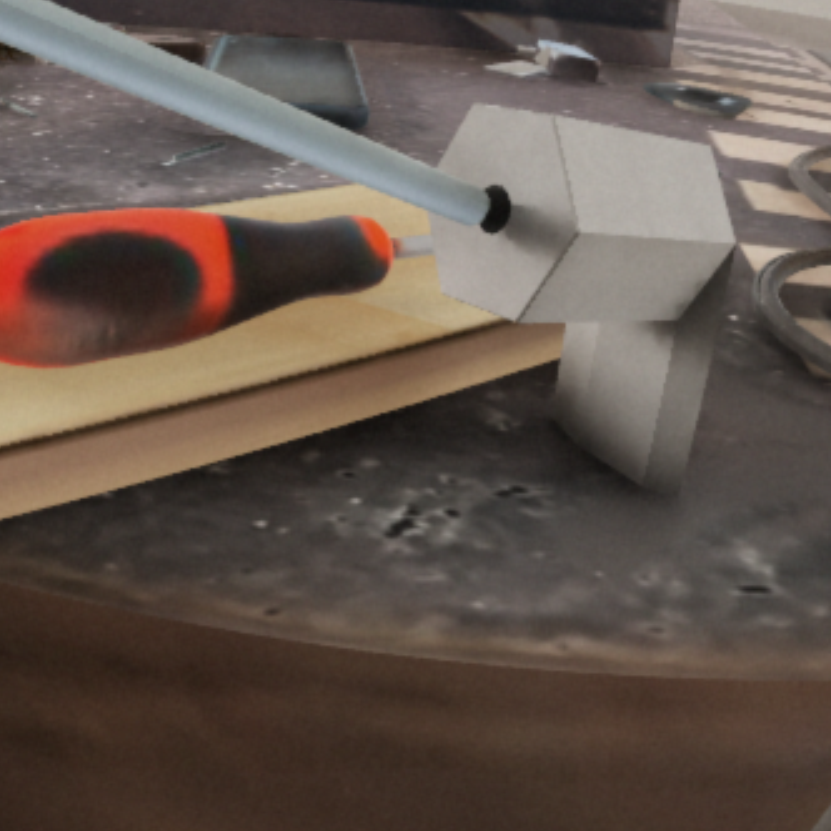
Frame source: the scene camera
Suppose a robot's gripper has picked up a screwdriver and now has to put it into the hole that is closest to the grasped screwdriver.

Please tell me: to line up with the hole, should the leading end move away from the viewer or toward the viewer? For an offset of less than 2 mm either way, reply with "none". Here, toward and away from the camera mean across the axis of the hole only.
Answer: none
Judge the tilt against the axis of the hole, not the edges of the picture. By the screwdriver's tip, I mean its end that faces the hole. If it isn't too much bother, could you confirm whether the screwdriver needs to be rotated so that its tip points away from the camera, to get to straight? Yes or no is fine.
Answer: Yes
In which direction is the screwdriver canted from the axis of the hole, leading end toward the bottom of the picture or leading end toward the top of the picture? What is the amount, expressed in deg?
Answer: 14° down
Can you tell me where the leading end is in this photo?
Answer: (479, 209)
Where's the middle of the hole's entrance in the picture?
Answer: (493, 209)
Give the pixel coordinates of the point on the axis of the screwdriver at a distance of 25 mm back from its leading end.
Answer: (362, 160)
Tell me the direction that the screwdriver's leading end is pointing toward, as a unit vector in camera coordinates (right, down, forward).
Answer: [0.71, 0.31, 0.64]
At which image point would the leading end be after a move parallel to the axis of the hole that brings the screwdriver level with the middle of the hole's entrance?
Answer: (493, 210)
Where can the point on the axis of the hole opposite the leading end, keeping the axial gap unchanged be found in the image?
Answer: (478, 207)
